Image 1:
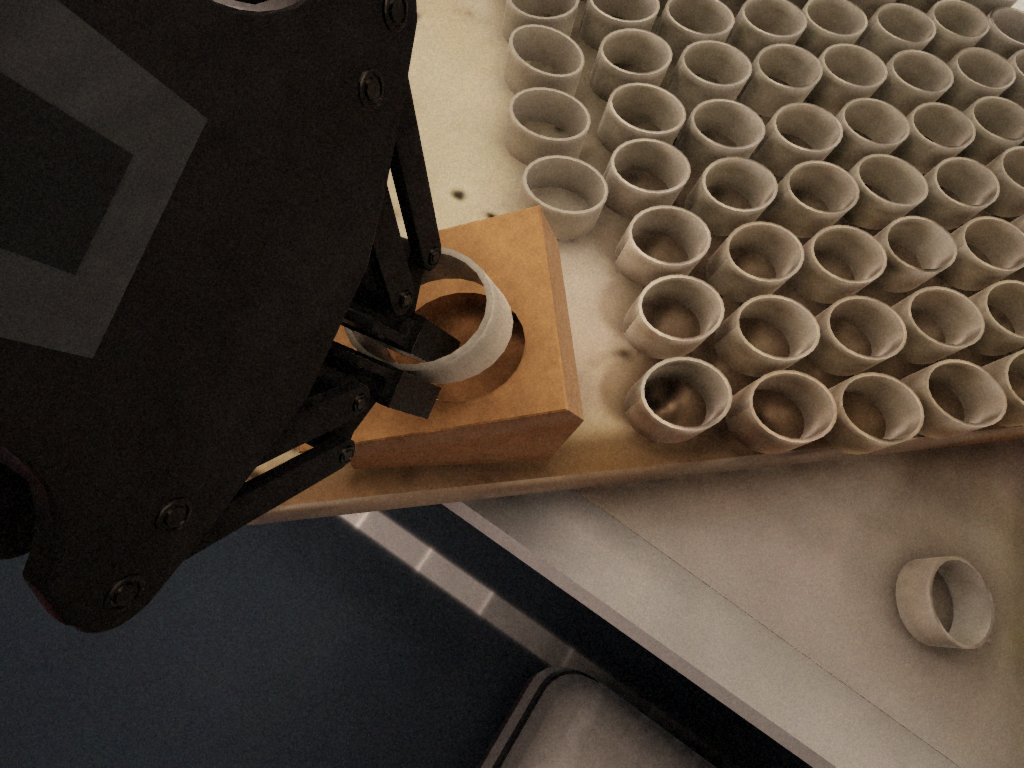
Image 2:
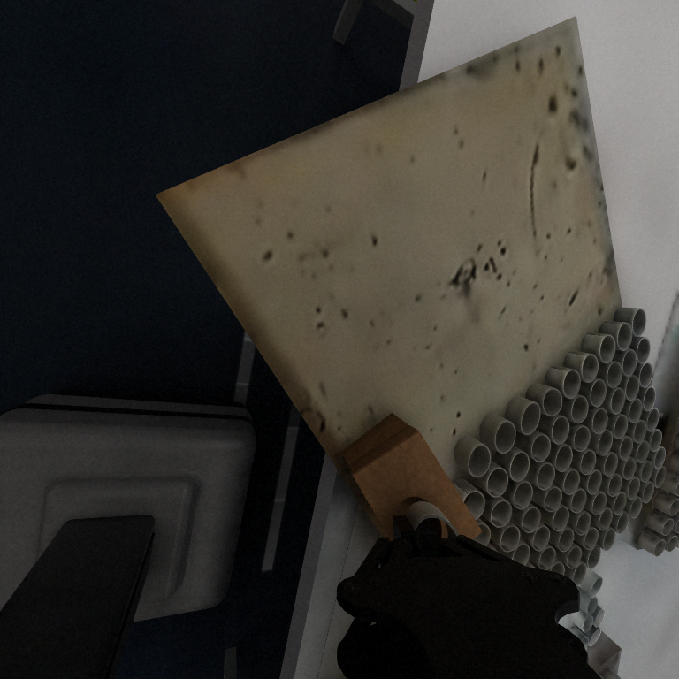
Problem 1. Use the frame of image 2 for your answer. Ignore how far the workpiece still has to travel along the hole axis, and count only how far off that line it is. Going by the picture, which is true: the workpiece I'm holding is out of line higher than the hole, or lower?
higher
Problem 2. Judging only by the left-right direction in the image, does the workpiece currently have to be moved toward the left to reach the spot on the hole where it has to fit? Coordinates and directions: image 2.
Yes
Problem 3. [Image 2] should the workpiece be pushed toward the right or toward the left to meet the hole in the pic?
toward the left
